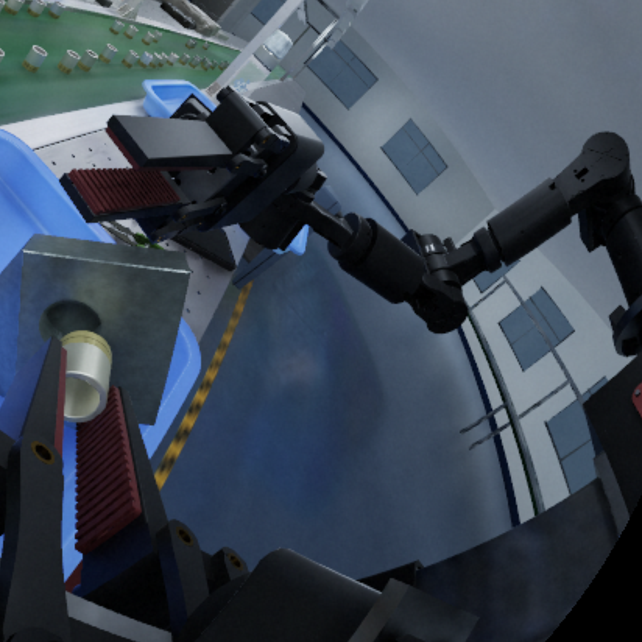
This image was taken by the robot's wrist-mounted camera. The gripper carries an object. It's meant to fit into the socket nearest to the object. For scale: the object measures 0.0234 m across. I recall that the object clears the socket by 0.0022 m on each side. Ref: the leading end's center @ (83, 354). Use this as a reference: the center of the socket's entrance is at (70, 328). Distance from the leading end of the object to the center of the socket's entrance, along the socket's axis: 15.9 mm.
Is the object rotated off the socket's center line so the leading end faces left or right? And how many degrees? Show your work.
Leading end at (83, 354)
30 mm back along its center line: (74, 398)
If it were straight, that would be at (74, 398)
The difference has a component of 0.7 px left
At about 2.85 px/mm, that's 0.7 / 2.85 = 0.2 mm
Its back end leans asin(0.2 / 30) = 0° that way
So: 0°
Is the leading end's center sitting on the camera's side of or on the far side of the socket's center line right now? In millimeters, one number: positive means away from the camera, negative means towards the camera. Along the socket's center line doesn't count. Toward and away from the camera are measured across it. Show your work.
Leading end at (83, 354), socket at (70, 328)
Gap along the axis ≈ 15.9 mm
Pushed straight in, it lands at (86, 336)
Its miss has a component of 4.1 px away from the camera
Scale that way ≈ 1.97 px/mm
Offset = 4.1 / 1.97 = 2.1 mm
So: 2.1
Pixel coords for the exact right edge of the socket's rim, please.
(101, 335)
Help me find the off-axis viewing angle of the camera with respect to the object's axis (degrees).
32
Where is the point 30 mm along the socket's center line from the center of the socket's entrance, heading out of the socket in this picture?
(60, 365)
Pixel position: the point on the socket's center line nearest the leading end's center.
(65, 346)
